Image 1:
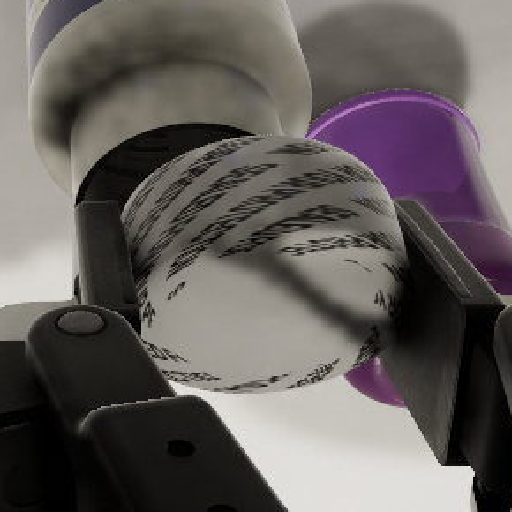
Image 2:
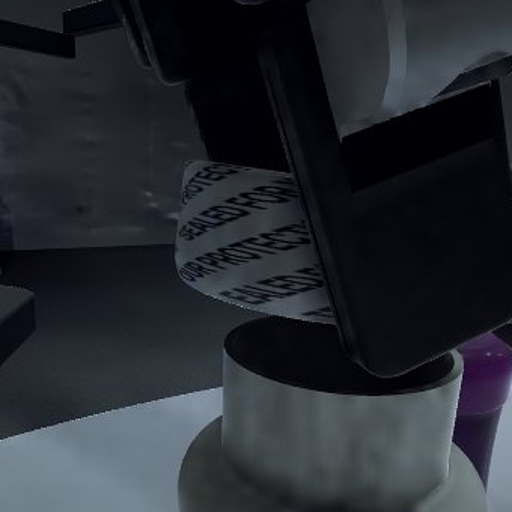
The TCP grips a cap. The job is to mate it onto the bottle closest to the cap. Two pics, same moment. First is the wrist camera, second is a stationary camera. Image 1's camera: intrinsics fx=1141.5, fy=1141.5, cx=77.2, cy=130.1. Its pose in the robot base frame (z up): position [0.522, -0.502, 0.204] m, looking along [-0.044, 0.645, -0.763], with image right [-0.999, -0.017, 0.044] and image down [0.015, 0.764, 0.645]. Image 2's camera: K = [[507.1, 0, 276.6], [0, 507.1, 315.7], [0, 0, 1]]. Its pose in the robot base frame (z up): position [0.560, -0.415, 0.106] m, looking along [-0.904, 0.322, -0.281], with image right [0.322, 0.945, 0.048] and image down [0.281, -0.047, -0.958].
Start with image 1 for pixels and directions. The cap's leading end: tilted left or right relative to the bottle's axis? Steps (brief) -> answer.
Leading end at (251, 225)
10 mm back along its center line: (260, 281)
If it were straight, that would be at (262, 276)
The difference has a component of 2.9 px left
At about 7.33 px/mm, that's 2.9 / 7.33 = 0.4 mm
Its back end leans asin(0.4 / 10) = 2° that way, so its leading end points right
=> right
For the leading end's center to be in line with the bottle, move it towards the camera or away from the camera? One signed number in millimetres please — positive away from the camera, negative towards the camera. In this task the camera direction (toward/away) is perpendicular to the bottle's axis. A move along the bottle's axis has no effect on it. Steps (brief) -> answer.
Image 1: leading end at (251, 225), bottle at (186, 208)
Image 2: leading end at (304, 288), bottle at (340, 345)
Let g be the gap along the axis, d the offset away from image 1's camera, and s the offset to the right in image 1
s ≈ 8.9 mm
In image 1 it looks 3.9 mm out along the axis: 0.7 g + 0.71 d - 0.03 s = 3.9
In image 2 it looks -6.2 mm across the axis (right is positive): 0.76 d - 0.65 s = -6.2
Solving: g = 6.5 mm, d = -0.5 mm
=> +0.5
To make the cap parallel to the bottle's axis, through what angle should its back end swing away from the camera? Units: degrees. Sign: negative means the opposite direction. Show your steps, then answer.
If it were straight, the cap would be seen about 46° from end-on
It's seen about 52° from end-on
Its back end leans 52 - 46 = 6° away from the camera, so its leading end points towards the camera
=> -6
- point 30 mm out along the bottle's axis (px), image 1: (213, 369)
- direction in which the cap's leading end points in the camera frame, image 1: [-0.03, -0.72, 0.69]
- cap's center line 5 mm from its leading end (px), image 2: (310, 256)
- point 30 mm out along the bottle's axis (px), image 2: (360, 122)
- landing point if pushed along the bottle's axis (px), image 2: (301, 328)
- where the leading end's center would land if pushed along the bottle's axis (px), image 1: (244, 194)
